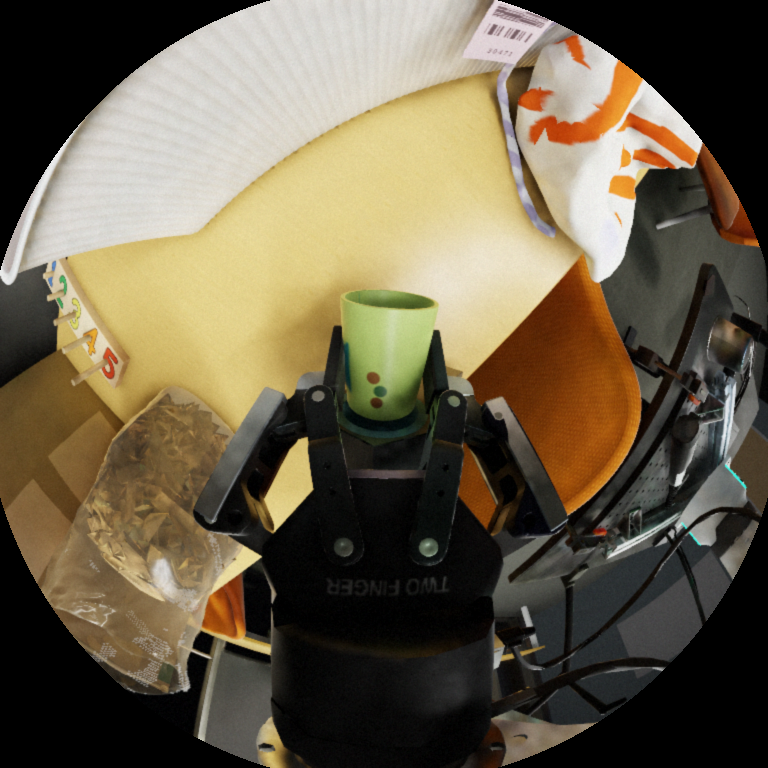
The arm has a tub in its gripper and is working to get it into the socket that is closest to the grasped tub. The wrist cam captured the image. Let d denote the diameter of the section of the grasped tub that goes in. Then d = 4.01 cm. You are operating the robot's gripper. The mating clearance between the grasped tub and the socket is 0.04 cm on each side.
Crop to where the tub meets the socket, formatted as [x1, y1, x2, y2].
[260, 250, 470, 460]
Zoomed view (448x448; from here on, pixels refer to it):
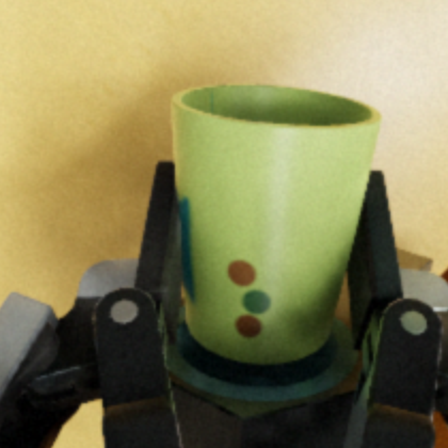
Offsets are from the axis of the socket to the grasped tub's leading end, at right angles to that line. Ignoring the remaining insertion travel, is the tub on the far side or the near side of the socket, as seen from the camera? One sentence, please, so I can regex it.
It is on the far side.
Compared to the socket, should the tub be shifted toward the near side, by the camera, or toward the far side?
Toward the near side, 2.0 mm.
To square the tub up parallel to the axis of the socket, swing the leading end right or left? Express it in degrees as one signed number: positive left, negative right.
-0.3
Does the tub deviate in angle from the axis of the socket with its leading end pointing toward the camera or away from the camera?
Away
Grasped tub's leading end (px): x=258, y=323
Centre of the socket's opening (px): x=256, y=339
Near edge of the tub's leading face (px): x=255, y=366
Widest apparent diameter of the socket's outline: 163 px
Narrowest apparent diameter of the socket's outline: 85 px
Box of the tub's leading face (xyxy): [186, 288, 329, 366]
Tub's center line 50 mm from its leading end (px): x=275, y=126
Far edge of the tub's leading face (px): x=261, y=288
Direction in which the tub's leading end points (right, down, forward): [-0.07, 0.87, 0.48]
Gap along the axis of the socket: 3.5 mm
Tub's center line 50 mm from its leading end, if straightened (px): x=274, y=124
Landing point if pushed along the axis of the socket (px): x=257, y=335
